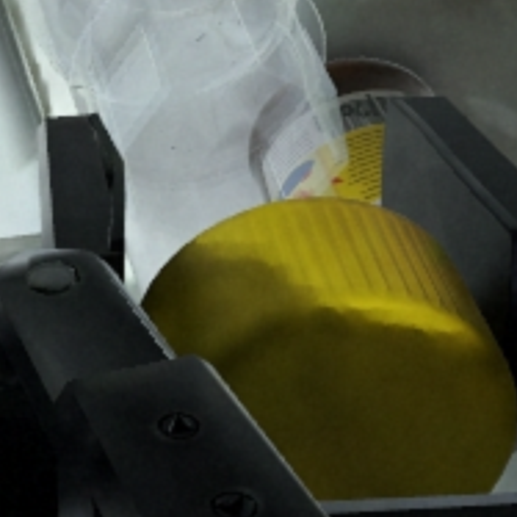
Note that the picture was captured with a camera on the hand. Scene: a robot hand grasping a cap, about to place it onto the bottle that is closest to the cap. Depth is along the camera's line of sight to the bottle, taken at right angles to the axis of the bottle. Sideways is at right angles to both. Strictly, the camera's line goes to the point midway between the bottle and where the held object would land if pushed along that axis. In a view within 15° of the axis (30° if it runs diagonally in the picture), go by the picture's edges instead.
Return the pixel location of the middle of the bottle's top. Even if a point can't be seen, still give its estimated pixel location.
[231, 158]
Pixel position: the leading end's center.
[296, 334]
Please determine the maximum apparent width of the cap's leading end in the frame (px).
339 px
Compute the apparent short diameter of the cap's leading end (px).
259 px
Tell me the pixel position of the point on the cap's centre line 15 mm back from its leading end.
[335, 437]
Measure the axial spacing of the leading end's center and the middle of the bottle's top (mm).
27 mm
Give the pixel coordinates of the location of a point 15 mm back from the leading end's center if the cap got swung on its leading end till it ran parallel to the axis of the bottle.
[340, 452]
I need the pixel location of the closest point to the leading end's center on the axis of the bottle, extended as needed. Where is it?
[292, 325]
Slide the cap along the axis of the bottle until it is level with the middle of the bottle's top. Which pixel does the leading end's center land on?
[235, 167]
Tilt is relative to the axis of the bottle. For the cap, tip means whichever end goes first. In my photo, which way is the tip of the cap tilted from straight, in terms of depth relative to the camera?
Away from the camera
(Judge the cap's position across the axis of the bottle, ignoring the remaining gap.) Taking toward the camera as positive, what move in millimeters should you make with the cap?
2 mm
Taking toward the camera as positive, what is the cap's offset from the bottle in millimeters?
-2 mm
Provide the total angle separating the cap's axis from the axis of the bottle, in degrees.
9 degrees
